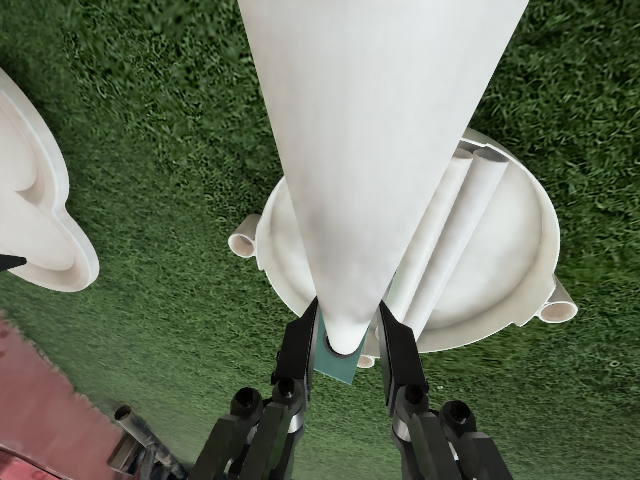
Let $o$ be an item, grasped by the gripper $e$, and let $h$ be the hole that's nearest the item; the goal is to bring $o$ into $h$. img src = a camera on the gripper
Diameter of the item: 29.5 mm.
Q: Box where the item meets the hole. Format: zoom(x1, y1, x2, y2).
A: zoom(300, 290, 400, 390)
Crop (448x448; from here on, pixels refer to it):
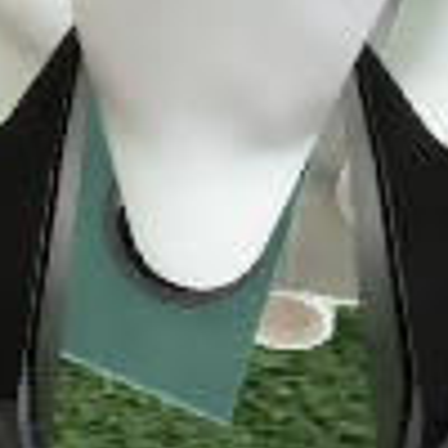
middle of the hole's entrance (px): (186, 217)
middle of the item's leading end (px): (199, 213)
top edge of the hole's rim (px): (184, 146)
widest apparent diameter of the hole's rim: 147 px
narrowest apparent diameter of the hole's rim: 138 px
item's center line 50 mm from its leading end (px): (202, 174)
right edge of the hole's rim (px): (256, 217)
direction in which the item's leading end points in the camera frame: [0.06, 0.44, 0.90]

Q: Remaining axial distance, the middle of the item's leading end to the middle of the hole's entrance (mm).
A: Can't tell exactly when looking along the axis: roughly 0 to 20 mm. A look from the side would help.
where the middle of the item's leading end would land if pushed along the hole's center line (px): (196, 218)
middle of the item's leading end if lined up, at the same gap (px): (188, 212)

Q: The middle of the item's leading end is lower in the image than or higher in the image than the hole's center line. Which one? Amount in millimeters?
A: 0 mm

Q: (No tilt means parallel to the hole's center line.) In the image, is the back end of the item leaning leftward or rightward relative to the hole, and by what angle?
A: Leftward, 3°

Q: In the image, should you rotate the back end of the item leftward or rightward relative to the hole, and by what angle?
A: Rightward, 3°

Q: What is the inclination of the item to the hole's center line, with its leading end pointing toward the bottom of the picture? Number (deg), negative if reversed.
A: 1

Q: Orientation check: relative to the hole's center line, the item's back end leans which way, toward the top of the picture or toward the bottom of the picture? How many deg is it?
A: up, 1°
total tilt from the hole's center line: 3°
